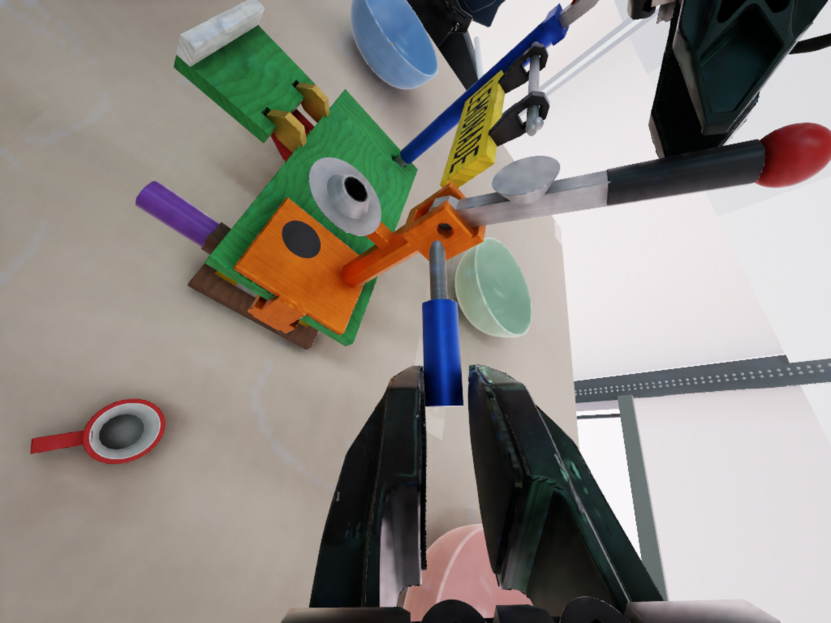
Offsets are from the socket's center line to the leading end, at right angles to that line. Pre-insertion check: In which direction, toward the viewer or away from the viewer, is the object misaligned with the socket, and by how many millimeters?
Toward the viewer, 8 mm
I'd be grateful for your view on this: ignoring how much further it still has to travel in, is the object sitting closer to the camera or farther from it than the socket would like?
closer
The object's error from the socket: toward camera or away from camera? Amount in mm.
Toward camera, 8 mm.
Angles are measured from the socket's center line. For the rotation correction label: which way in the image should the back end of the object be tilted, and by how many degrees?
Left, 15°
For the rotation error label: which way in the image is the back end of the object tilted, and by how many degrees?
Right, 15°
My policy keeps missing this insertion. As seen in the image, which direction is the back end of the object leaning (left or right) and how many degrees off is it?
Right, 15 degrees
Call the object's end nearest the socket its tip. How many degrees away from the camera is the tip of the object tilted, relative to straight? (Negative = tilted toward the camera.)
-15°
